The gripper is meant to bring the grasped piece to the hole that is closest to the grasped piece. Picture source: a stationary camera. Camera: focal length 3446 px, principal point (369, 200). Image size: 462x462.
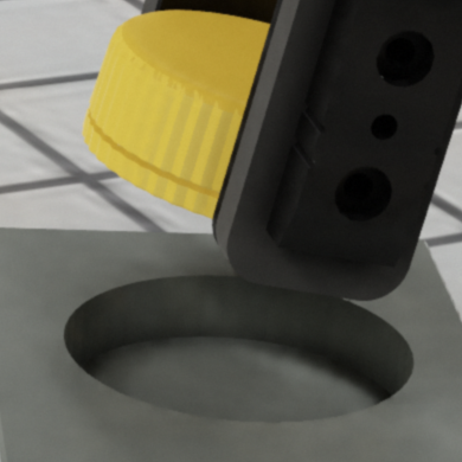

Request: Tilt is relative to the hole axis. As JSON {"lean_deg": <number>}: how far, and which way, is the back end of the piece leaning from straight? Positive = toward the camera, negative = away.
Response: {"lean_deg": -3}
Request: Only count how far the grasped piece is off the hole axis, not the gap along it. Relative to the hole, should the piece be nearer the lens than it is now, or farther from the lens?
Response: Nearer
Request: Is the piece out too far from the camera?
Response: Yes
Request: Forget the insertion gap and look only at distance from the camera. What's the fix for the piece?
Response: Move it toward the camera.
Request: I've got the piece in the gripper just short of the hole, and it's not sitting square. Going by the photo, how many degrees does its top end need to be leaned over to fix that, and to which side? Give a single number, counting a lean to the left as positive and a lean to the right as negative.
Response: 10°
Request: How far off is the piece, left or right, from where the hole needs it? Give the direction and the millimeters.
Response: 1.4 mm left
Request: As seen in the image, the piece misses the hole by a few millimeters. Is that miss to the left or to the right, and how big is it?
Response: To the left, 1.4 mm
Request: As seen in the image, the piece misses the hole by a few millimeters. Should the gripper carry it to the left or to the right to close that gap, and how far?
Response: To the right, 1.4 mm
